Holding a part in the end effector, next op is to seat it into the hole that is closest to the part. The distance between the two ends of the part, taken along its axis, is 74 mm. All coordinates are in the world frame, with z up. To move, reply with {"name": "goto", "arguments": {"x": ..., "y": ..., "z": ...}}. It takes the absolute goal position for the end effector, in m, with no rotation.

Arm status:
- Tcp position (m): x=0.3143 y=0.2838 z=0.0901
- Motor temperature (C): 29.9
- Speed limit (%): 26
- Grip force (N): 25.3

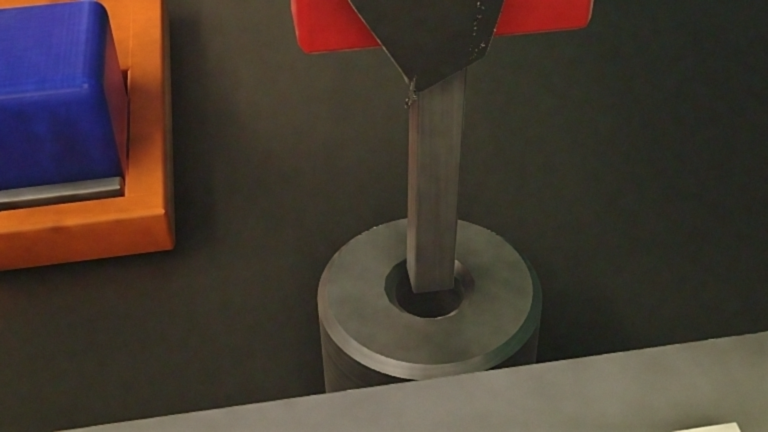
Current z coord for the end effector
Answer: 0.0901 m
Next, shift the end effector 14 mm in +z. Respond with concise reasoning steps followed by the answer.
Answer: Now at x=0.3143 y=0.2838 z=0.0901
Move by x=0.0000 y=0.0000 z=0.0140
x: 0.3143 + 0.0000 = 0.3143
y: 0.2838 + 0.0000 = 0.2838
z: 0.0901 + 0.0140 = 0.1041
Answer: {"name": "goto", "arguments": {"x": 0.3143, "y": 0.2838, "z": 0.1041}}
